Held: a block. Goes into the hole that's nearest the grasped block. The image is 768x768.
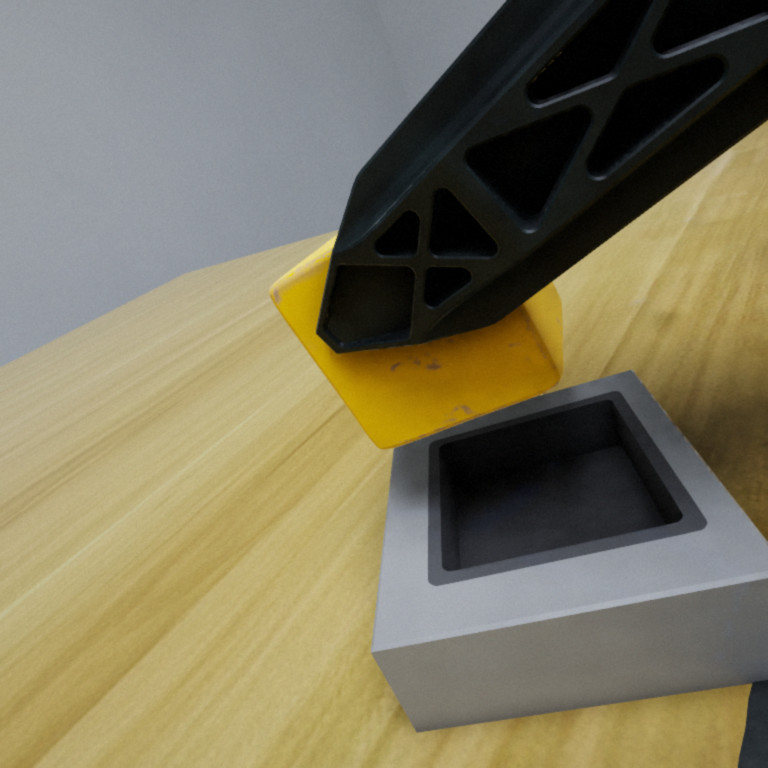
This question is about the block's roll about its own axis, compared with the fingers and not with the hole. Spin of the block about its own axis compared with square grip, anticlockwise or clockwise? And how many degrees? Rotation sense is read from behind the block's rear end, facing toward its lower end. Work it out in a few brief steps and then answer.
Across its lower end, its midline runs from x=401, y=405 to x=565, y=338
Square in the fingers, that would run from x=401, y=404 to x=565, y=339
So it's rolled about 1° anticlockwise
Answer: anticlockwise, 1°
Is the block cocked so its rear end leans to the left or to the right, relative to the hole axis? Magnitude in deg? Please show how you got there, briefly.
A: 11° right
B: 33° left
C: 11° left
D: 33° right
Lower end at x=476, y=375
10 mm back along its center line: x=454, y=337
If it were straight, that would be at x=462, y=334
The difference has a component of 9.0 px to the left
At about 4.77 px/mm, that's 9.0 / 4.77 = 1.9 mm
Its rear end leans asin(1.9 / 10) = 11° that way, so its lower end points to the right
Answer: C
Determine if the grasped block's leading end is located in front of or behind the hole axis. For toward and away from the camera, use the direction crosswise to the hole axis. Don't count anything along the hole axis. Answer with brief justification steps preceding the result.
Lower end at x=476, y=375, hole at x=536, y=475
Gap along the axis ≈ 23.9 mm
Pushed straight in, it lands at x=506, y=460
Its miss has a component of 21.8 px away from the viewer
Scale that way ≈ 2.67 px/mm
Offset = 21.8 / 2.67 = 8.2 mm
Answer: behind
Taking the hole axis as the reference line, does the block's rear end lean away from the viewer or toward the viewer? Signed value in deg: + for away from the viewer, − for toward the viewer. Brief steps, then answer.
Lower end at x=476, y=375
10 mm back along its center line: x=454, y=337
If it were straight, that would be at x=462, y=334
The difference has a component of 1.0 px away from the viewer
At about 1.74 px/mm, that's 1.0 / 1.74 = 0.6 mm
Its rear end leans asin(0.6 / 10) = 3° that way, so its lower end points toward the viewer
Answer: 3
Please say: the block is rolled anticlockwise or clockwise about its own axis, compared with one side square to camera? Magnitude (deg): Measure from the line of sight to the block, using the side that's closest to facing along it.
clockwise, 20°
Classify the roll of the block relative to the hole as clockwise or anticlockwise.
clockwise
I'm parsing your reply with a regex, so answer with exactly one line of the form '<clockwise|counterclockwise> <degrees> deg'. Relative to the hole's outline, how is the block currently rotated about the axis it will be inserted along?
clockwise 11 deg
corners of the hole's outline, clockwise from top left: x=438, y=445, x=610, y=398, x=686, y=520, x=441, y=573
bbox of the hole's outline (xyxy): [438, 398, 686, 573]
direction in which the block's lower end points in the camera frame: [0.53, 0.79, 0.30]
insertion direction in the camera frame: [0.36, 0.84, 0.40]
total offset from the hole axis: 9.9 mm
